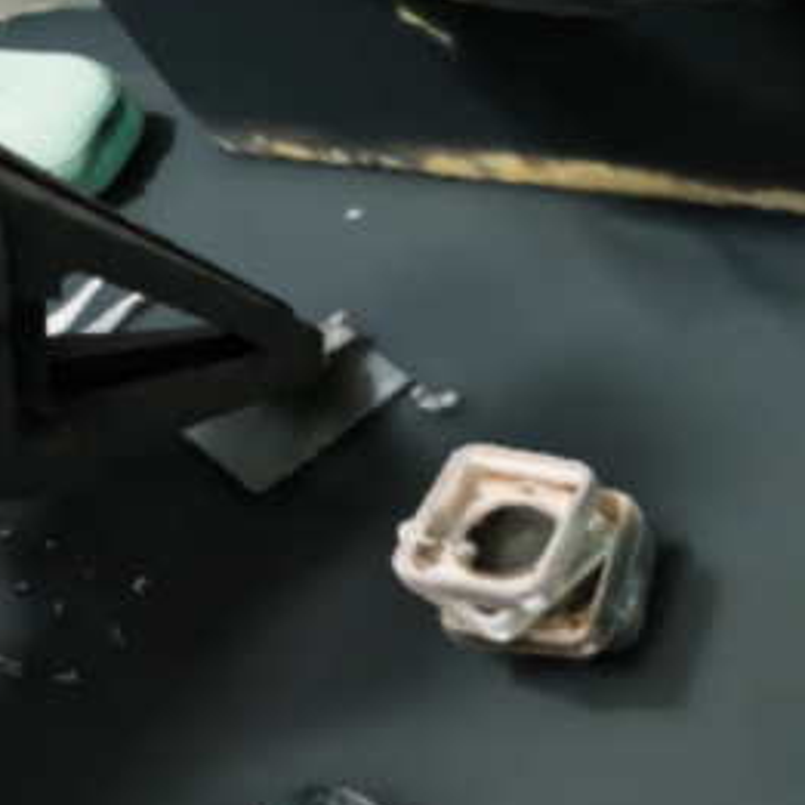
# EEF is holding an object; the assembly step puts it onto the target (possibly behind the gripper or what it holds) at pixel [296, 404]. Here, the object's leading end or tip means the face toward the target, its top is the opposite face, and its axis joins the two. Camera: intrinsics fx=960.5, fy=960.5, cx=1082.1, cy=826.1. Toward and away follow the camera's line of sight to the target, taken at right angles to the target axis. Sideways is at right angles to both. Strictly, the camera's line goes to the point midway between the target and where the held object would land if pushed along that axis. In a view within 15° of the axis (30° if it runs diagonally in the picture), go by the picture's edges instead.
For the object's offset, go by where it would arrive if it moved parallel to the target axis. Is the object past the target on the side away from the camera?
Yes

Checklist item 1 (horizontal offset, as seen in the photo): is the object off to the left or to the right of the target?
Right

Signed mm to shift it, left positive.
10 mm
